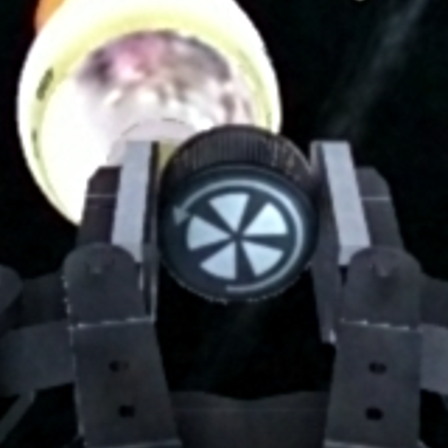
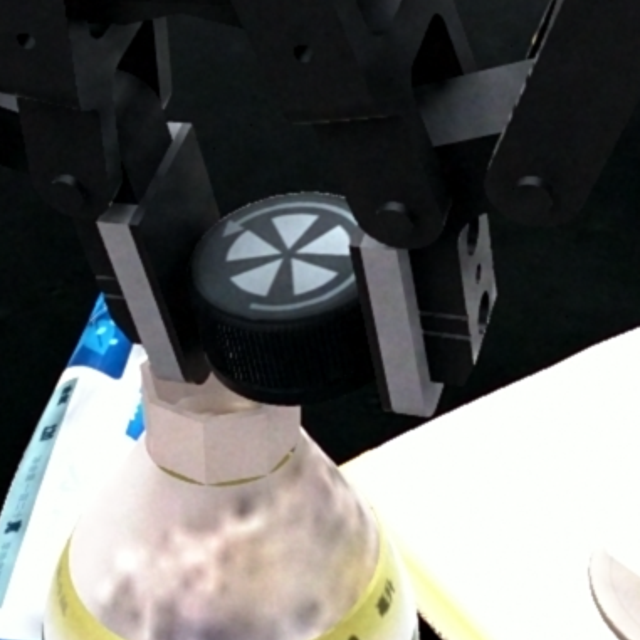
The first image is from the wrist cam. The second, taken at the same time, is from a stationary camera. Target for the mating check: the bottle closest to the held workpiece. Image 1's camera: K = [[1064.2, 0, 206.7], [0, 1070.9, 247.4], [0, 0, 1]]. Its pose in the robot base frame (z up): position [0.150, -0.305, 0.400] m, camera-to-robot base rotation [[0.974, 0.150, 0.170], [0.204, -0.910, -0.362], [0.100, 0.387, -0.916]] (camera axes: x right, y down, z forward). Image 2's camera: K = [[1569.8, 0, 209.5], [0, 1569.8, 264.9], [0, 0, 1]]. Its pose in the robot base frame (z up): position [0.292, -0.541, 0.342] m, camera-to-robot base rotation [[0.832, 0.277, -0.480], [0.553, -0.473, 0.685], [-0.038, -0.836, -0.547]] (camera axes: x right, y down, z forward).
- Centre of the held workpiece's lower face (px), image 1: [235, 194]
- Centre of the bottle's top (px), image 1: [165, 193]
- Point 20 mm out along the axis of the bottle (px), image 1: [171, 229]
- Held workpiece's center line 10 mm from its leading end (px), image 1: [236, 220]
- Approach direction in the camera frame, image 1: [-0.10, -0.39, 0.92]
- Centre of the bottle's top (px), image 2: [218, 372]
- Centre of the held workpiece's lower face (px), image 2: [305, 333]
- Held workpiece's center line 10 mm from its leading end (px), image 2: [294, 284]
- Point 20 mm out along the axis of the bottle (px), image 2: [214, 266]
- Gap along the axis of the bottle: 9.1 mm
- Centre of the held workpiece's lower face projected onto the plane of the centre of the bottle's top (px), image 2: [305, 379]
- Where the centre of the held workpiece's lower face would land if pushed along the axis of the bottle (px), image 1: [230, 179]
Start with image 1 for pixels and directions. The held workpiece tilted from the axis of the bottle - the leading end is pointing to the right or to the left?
Right
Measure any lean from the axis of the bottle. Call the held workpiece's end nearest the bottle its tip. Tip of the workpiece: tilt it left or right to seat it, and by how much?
Left by 8°
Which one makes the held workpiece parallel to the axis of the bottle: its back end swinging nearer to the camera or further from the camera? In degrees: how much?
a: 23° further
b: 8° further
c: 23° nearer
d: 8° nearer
d
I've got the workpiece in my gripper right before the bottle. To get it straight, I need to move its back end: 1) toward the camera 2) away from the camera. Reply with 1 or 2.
1
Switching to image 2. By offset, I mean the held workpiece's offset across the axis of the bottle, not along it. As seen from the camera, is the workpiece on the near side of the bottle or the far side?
near
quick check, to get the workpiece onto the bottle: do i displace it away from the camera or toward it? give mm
away from the camera, 2.6 mm
